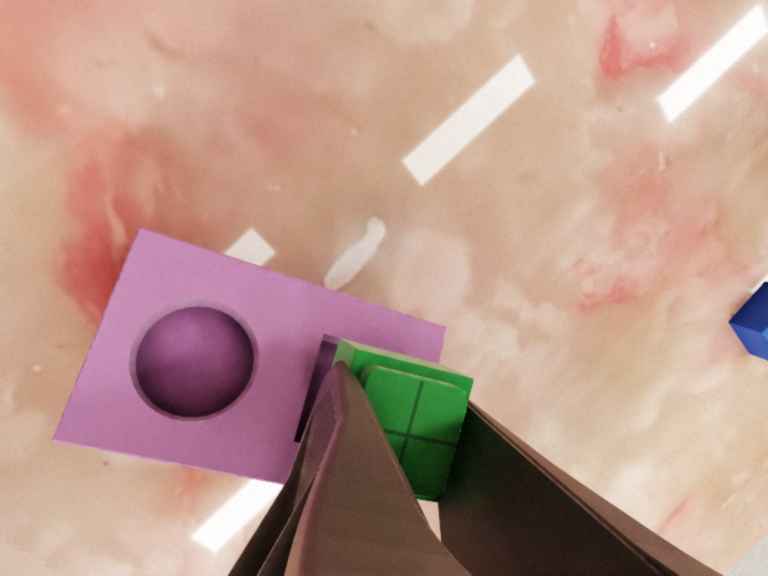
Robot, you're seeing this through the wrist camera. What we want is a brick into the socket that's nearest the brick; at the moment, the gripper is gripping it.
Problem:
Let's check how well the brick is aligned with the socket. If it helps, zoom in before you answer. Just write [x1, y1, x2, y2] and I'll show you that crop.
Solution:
[230, 230, 490, 490]
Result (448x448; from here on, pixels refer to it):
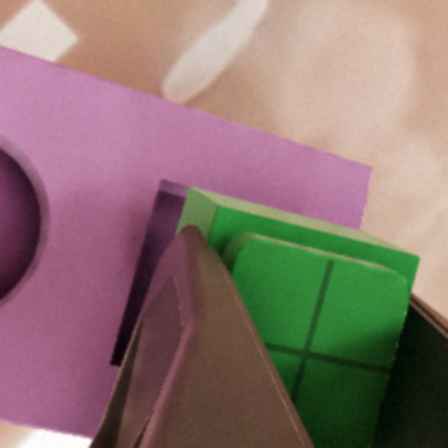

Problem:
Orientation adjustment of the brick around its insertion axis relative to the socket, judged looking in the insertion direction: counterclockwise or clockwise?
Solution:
clockwise

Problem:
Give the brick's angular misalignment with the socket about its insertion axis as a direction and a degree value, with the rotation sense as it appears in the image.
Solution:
anticlockwise 1.9 deg

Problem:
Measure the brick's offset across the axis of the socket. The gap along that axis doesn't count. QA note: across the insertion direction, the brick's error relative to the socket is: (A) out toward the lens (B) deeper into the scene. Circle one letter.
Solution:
B

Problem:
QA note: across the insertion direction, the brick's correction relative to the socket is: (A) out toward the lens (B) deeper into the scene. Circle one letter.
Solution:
A

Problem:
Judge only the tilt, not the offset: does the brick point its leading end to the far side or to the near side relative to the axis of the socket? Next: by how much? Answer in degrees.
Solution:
far side, 1.7°

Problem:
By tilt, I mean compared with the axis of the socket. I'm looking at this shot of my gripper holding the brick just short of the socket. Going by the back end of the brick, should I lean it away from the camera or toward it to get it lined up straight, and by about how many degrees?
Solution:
Away from the camera, 1.7°

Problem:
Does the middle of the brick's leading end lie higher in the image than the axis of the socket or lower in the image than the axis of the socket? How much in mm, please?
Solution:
lower, 1.0 mm

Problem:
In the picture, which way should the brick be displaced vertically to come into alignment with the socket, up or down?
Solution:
Up

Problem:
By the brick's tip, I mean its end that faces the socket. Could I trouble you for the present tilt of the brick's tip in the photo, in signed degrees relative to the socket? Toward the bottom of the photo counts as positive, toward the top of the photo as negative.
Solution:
-12.6°

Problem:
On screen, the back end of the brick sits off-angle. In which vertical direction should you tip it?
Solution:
Up

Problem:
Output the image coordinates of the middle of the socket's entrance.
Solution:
[224, 294]

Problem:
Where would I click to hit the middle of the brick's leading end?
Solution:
[254, 305]

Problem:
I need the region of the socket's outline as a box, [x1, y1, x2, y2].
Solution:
[107, 178, 327, 410]

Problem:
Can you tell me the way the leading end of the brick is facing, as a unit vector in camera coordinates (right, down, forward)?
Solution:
[-0.29, -0.03, 0.96]

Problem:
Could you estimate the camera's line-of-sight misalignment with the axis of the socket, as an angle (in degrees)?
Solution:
18.5°

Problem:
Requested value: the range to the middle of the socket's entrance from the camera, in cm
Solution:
14.6 cm

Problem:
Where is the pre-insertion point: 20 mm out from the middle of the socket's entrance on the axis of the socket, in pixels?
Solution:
[266, 300]

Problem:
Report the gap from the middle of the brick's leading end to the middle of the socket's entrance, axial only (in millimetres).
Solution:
11.5 mm

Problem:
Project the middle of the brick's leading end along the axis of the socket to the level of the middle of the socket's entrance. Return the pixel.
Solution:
[231, 301]

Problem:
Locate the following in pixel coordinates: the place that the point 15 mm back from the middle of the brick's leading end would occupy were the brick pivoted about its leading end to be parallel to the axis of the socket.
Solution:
[291, 311]
